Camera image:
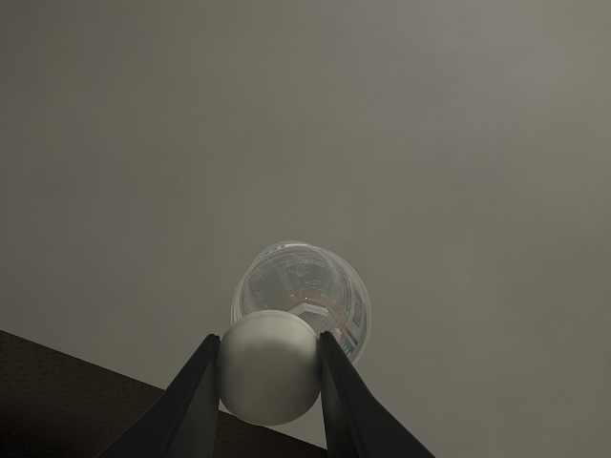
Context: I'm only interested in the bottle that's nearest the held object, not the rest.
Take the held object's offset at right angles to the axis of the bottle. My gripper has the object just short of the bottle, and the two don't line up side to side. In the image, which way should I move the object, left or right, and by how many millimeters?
Right, 14 mm

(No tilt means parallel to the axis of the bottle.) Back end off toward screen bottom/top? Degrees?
Toward screen bottom, 17°

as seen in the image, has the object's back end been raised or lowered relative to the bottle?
it's been lowered.

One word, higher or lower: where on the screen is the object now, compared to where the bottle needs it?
higher

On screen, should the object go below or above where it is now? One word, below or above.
below

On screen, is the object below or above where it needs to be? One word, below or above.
above
